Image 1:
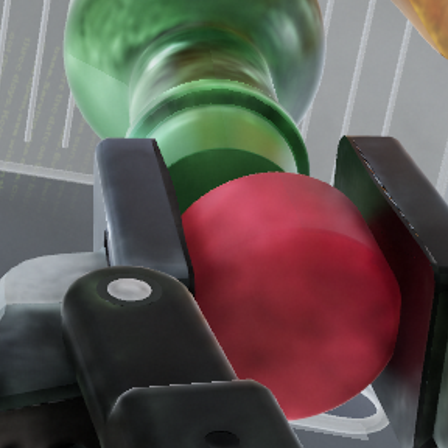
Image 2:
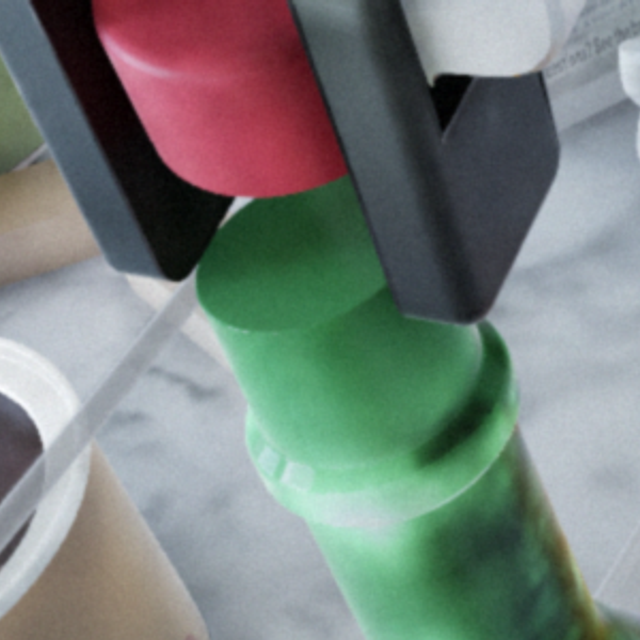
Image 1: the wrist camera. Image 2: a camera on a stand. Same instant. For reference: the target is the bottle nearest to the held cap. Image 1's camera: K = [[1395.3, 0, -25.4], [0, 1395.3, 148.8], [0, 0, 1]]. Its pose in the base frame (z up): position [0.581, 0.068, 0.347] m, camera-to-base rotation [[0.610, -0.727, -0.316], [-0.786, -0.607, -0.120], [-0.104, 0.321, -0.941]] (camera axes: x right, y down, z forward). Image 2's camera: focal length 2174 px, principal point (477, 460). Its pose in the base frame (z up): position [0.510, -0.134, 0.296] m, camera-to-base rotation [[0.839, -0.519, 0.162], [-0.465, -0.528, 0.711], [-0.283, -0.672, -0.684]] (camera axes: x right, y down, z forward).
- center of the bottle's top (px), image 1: (222, 229)
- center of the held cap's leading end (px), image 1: (264, 265)
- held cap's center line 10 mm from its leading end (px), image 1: (283, 314)
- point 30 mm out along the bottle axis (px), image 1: (240, 337)
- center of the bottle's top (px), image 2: (308, 247)
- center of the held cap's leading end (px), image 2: (290, 87)
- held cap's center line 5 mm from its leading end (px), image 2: (272, 43)
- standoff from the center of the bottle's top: 0.016 m
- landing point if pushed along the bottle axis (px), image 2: (353, 232)
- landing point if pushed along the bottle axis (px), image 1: (252, 213)
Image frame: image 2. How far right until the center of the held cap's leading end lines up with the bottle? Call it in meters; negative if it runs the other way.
-0.004
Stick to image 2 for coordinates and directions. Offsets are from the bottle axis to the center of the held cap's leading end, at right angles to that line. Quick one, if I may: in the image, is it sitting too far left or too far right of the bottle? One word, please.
right
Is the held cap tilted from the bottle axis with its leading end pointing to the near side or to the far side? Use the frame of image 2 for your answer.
far side
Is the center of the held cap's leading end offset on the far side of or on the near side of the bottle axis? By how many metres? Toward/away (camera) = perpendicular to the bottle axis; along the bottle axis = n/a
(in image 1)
near side, 0.001 m
